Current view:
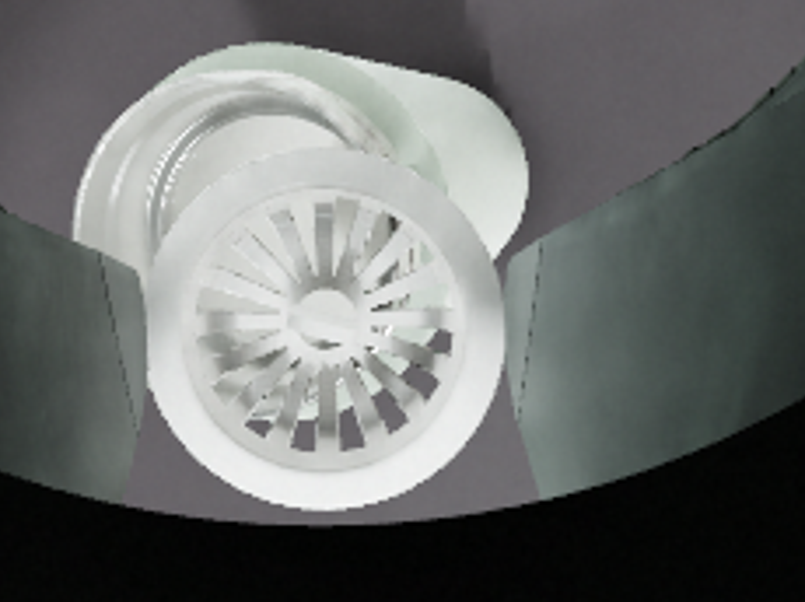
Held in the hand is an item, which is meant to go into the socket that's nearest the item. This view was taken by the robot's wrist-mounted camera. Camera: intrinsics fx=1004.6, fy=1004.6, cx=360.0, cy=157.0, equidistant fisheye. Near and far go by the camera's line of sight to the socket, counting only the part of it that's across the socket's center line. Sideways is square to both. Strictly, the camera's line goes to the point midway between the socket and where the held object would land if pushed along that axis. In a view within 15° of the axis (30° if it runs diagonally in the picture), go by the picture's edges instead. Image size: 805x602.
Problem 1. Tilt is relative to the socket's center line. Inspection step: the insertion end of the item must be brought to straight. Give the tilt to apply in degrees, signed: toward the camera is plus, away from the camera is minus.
16.0°

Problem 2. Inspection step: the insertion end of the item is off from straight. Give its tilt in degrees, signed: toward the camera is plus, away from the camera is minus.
-16.0°

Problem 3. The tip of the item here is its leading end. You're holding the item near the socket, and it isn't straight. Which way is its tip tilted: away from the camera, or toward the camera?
away

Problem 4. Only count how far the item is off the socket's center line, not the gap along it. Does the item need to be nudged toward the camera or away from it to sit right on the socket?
Away from it

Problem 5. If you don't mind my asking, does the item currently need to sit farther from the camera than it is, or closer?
farther

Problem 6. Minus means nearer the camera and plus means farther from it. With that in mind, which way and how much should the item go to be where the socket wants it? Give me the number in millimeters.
+11.3 mm

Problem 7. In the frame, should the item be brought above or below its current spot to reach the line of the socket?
Above
